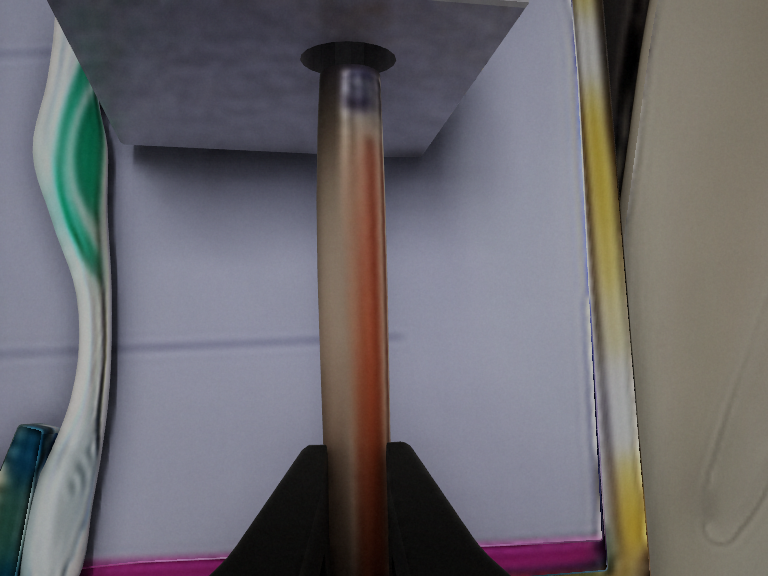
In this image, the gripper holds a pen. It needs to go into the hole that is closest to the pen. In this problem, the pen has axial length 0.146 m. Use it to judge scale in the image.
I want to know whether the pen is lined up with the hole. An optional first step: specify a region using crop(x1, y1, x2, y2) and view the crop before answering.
crop(160, 0, 480, 320)
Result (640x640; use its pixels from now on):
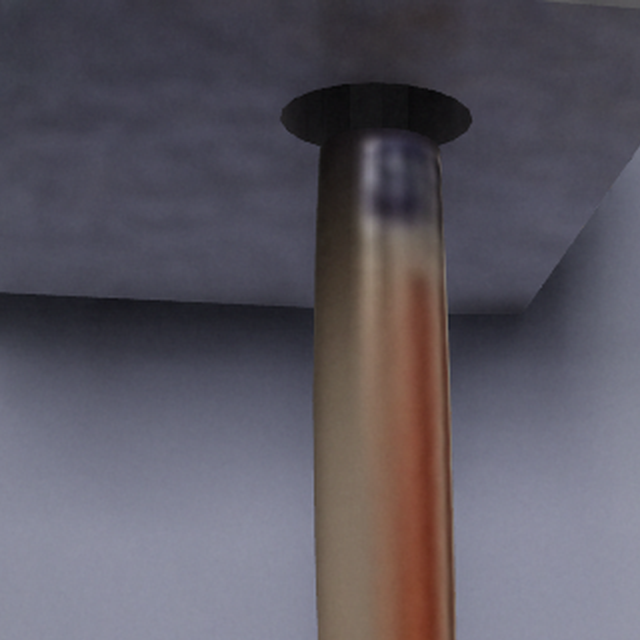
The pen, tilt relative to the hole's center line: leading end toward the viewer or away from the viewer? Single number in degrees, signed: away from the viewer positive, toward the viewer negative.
0.9
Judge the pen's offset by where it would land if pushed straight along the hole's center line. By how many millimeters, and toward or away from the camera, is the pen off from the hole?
1.9 mm toward the camera.
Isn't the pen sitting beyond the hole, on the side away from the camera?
No
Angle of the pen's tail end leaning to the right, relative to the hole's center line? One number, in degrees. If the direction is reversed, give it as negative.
1.4
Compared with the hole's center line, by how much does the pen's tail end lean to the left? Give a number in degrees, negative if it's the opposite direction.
-1.4
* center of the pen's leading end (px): x=379, y=149
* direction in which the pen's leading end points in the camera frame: [-0.02, -0.99, 0.15]
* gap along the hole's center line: 3.2 mm
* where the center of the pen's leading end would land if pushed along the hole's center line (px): x=379, y=110
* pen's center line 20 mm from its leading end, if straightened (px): x=377, y=403
